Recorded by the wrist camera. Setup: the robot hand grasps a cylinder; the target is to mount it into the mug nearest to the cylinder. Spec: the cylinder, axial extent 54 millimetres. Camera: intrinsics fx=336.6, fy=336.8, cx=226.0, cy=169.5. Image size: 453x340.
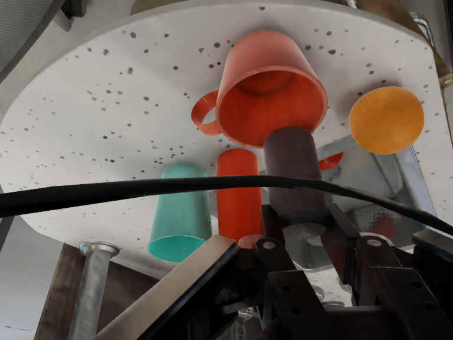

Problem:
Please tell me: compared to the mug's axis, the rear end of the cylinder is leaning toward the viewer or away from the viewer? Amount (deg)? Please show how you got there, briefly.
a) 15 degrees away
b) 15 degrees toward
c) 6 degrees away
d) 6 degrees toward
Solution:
Leading end at [287, 138]
50 mm back along its center line: [300, 223]
If it were straight, that would be at [302, 218]
The difference has a component of 4.9 px away from the viewer
At about 1.0 px/mm, that's 4.9 / 1.0 = 4.9 mm
Its rear end leans asin(4.9 / 50) = 6° that way, so its leading end points toward the viewer
=> c
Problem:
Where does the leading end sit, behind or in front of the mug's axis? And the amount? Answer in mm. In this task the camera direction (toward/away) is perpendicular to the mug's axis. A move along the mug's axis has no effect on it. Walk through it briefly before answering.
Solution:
Leading end at [287, 138], mug at [270, 113]
Gap along the axis ≈ 3.3 mm
Pushed straight in, it lands at [286, 134]
Its miss has a component of 23.9 px away from the viewer
Scale that way ≈ 1.29 px/mm
Offset = 23.9 / 1.29 = 18.5 mm
=> 18.5 mm behind
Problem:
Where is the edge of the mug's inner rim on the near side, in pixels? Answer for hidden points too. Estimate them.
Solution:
[262, 71]
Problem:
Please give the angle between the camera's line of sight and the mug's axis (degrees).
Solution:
44
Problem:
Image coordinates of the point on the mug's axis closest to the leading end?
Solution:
[271, 117]
